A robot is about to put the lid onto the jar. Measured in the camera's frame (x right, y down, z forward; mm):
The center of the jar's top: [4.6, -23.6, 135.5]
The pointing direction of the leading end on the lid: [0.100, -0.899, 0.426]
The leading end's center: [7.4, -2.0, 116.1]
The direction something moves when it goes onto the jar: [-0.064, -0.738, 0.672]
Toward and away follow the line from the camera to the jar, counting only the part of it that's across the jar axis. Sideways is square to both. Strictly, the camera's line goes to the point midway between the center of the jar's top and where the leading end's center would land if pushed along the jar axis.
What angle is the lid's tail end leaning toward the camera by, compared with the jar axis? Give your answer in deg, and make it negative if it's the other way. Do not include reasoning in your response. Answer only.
-15.7
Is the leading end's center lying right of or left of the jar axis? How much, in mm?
Right, 1 mm
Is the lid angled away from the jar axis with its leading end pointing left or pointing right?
Right
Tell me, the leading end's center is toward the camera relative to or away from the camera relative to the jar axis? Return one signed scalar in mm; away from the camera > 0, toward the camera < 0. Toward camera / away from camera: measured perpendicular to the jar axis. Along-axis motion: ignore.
0
